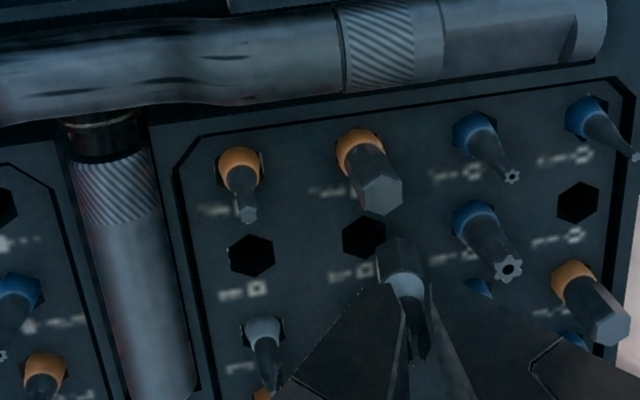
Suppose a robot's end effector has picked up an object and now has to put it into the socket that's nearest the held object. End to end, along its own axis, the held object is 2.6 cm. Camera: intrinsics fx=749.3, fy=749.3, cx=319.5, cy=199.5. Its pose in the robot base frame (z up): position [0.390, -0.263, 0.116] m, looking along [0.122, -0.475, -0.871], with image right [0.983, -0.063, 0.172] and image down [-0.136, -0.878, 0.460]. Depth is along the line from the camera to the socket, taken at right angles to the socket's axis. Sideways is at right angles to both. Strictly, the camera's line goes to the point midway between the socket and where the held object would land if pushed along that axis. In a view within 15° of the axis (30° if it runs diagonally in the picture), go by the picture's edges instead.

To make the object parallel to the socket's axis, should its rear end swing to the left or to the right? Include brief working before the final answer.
Leading end at (395, 253)
20 mm back along its center line: (411, 334)
If it were straight, that would be at (434, 332)
The difference has a component of 22.1 px to the left
At about 7.49 px/mm, that's 22.1 / 7.49 = 3.0 mm
Its rear end leans asin(3.0 / 20) = 9° that way, so its leading end points to the right
=> Right
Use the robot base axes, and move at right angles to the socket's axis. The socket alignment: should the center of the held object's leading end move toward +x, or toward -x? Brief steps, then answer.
Move to the right ≈ -3.4 mm, along [0.94, 0.34, 0.00]
Move further from the camera ≈ -3.4 mm, along [0.34, -0.94, 0.00]
x: -3.4 × 0.94 + -3.4 × 0.34 = -4.4 mm
=> -x
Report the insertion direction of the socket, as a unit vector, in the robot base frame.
[0.00, 0.00, -1.00]
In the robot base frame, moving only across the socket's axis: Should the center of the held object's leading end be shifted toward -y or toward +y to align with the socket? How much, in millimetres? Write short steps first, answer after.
Move to the right ≈ -3.4 mm, along [0.94, 0.34, 0.00]
Move further from the camera ≈ -3.4 mm, along [0.34, -0.94, 0.00]
y: -3.4 × 0.34 + -3.4 × -0.94 = 2.0 mm
=> +y, 2.0 mm
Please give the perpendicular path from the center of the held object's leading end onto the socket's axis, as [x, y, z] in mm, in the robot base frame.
[-4.3, 2.1, 0.0]
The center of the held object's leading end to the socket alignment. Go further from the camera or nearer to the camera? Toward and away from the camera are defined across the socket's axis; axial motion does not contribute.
Nearer
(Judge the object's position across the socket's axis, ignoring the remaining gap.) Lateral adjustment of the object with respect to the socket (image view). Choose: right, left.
Left
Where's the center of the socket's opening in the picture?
(364, 237)
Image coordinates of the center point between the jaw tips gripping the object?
(408, 326)
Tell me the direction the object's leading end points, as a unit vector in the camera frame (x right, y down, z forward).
[-0.01, -0.47, 0.88]
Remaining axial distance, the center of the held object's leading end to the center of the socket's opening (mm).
2.7 mm
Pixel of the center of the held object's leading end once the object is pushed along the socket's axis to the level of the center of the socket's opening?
(391, 244)
